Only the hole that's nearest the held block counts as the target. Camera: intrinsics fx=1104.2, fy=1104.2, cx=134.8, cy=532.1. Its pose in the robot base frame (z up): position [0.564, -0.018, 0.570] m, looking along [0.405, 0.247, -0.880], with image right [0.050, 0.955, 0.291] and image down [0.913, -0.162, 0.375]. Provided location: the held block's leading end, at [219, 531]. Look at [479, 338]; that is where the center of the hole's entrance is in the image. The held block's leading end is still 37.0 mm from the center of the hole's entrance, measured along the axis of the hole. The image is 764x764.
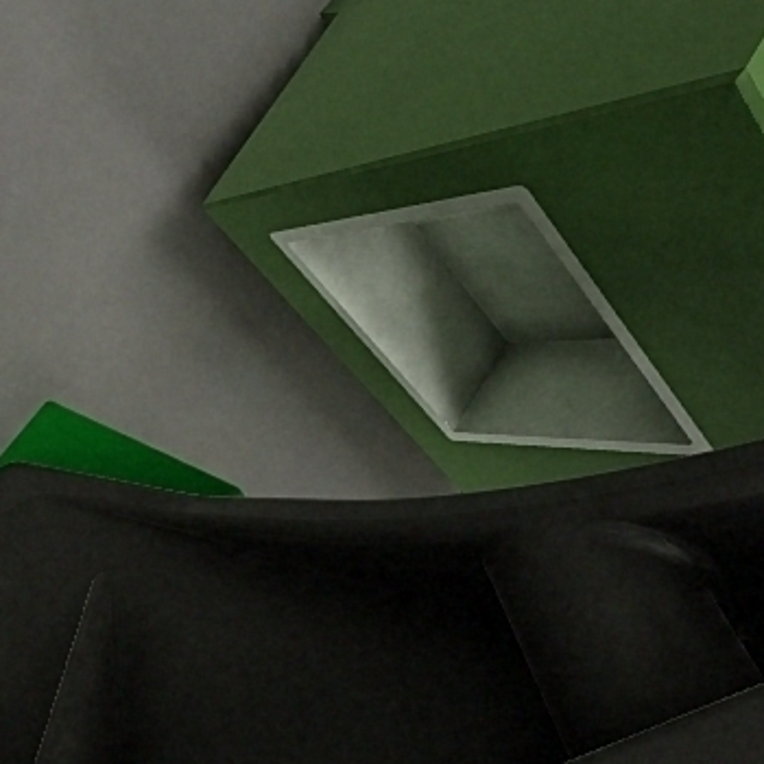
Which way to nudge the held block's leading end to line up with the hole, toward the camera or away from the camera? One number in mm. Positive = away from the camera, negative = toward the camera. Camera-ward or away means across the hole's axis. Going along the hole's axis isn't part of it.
-5.4

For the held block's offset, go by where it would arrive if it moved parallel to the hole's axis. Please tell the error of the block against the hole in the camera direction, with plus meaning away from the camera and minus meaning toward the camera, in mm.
+5.4 mm

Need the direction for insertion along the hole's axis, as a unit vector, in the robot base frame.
[-0.63, 0.70, -0.32]

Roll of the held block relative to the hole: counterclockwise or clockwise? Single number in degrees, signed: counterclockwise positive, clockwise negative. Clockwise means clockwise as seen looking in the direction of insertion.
-12.7

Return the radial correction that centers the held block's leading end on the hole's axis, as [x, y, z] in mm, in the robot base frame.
[3.5, 8.6, 11.9]

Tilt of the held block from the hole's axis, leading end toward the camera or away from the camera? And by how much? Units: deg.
toward, 3.4 degrees

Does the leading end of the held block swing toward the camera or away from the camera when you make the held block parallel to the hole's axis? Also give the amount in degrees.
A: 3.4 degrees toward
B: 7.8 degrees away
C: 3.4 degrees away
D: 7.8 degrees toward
C

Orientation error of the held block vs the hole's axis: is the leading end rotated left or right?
right
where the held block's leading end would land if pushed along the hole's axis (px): [371, 299]
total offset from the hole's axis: 15.1 mm
